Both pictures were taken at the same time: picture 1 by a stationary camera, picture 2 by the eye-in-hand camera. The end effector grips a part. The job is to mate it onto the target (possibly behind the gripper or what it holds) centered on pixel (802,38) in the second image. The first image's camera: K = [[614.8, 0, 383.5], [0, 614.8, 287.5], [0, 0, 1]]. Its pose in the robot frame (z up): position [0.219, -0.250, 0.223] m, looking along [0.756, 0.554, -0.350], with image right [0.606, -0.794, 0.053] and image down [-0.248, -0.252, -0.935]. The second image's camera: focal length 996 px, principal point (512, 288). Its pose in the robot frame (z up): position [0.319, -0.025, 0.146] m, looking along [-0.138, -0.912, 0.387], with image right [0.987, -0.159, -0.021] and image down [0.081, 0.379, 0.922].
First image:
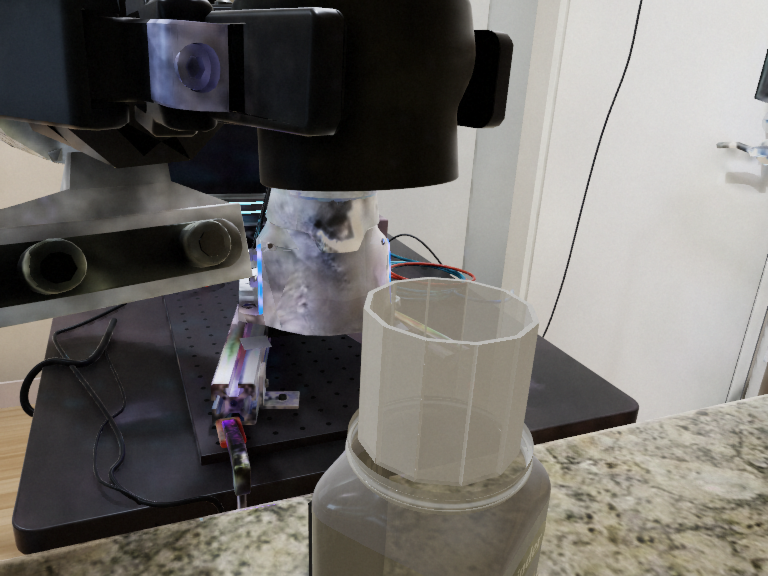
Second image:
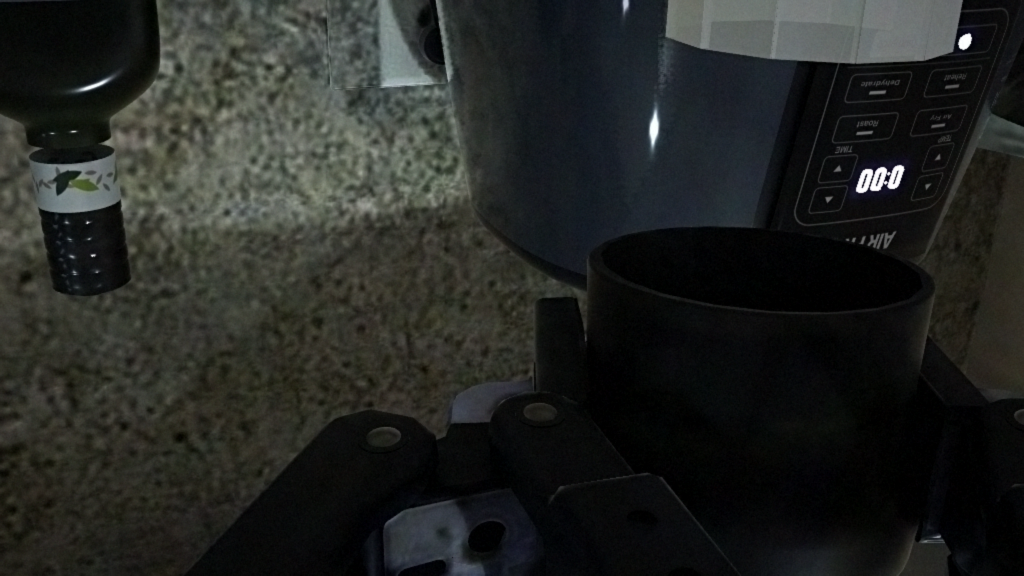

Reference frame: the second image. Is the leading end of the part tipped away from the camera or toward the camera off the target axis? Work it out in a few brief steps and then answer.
Leading end at (756, 262)
30 mm back along its center line: (738, 458)
If it were straight, that would be at (733, 448)
The difference has a component of 10.1 px toward the camera
At about 3.49 px/mm, that's 10.1 / 3.49 = 2.9 mm
Its rear end leans asin(2.9 / 30) = 6° that way, so its leading end points away from the camera
Answer: Away
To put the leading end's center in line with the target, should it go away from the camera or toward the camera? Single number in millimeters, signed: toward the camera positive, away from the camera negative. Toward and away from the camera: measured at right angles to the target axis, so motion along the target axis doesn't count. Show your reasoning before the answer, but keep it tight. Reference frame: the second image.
The second image: leading end at (756, 262), target at (802, 38)
The first image: leading end at (360, 179), target at (450, 306)
Let g be the gap along the axis, d the offset away from the second image's camera, and s the offset to the right in the second image
s ≈ -2.4 mm
In the second image it looks 30.3 mm out along the axis: 0.99 g - 0.14 d = 30.3
In the first image it looks -24.2 mm across the axis (right is positive): 0.92 d + 0.39 s = -24.2
Solving: g = 27.0 mm, d = -25.3 mm
Answer: -25.3
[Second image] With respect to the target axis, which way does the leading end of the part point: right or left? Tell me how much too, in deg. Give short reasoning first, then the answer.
Leading end at (756, 262)
30 mm back along its center line: (738, 458)
If it were straight, that would be at (733, 448)
The difference has a component of 6.1 px right
At about 6.92 px/mm, that's 6.1 / 6.92 = 0.9 mm
Its rear end leans asin(0.9 / 30) = 2° that way, so its leading end points left
Answer: Left, 2°
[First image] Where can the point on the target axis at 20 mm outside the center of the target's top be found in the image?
(458, 225)
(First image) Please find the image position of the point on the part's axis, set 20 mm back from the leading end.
(357, 92)
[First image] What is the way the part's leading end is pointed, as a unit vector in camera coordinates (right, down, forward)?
[0.01, 0.96, 0.28]
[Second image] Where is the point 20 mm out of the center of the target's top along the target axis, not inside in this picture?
(785, 167)
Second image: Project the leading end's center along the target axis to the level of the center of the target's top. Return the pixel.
(781, 65)
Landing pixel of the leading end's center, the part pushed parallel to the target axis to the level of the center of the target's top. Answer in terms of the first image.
(355, 286)
